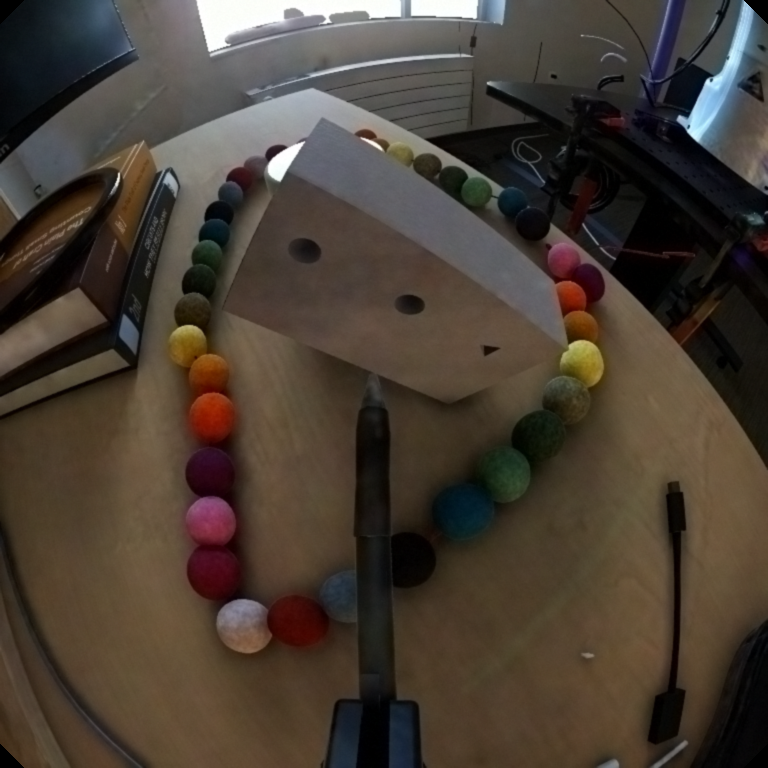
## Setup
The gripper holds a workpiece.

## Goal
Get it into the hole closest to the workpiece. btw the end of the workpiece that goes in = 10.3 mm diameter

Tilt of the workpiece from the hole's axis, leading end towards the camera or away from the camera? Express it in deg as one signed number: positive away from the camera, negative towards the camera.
+1
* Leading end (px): (373, 374)
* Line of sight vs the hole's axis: 50 degrees
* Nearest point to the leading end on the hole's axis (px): (403, 377)
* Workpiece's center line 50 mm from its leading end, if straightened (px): (352, 536)
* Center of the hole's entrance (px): (409, 305)
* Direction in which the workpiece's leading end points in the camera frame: [-0.02, -0.88, 0.47]
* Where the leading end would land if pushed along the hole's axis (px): (383, 302)
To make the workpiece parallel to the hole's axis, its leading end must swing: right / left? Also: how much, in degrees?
Right, 7 degrees
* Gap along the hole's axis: 30 mm
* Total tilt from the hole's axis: 7 degrees
